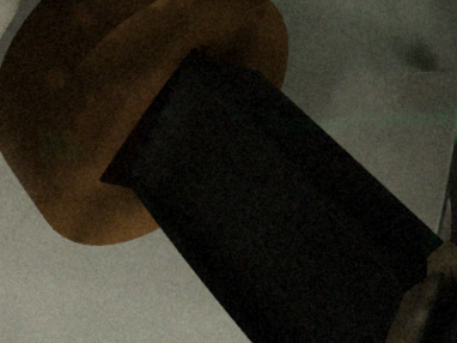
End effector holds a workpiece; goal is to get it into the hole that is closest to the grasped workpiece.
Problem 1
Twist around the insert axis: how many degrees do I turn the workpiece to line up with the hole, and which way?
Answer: 15°, clockwise
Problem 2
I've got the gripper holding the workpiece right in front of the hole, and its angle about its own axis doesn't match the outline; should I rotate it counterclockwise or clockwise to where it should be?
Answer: Rotate it 15° clockwise.
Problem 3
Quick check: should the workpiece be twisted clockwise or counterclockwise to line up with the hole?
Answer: clockwise
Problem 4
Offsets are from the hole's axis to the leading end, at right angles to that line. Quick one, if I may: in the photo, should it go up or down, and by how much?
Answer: Down, 4.8 mm
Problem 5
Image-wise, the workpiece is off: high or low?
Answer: High
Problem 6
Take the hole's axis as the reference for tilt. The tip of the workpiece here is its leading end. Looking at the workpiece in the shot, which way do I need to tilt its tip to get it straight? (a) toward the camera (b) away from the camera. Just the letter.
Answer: a
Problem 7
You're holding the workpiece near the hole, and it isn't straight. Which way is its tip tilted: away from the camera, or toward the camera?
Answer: away
